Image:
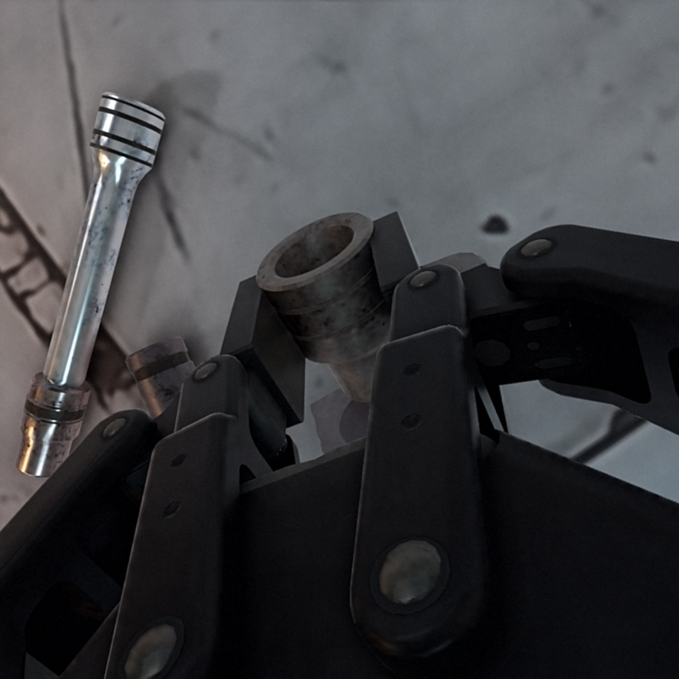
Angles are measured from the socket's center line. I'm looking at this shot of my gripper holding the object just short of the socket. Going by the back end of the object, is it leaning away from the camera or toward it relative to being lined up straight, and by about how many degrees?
Toward the camera, 5°

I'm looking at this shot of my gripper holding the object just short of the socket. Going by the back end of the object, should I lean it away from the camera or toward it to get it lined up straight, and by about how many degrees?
Away from the camera, 5°

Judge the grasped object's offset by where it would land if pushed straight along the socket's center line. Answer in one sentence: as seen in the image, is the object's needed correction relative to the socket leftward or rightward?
Its needed correction is leftward.

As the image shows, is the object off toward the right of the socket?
Yes

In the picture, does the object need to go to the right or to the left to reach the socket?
It needs to go to the left.
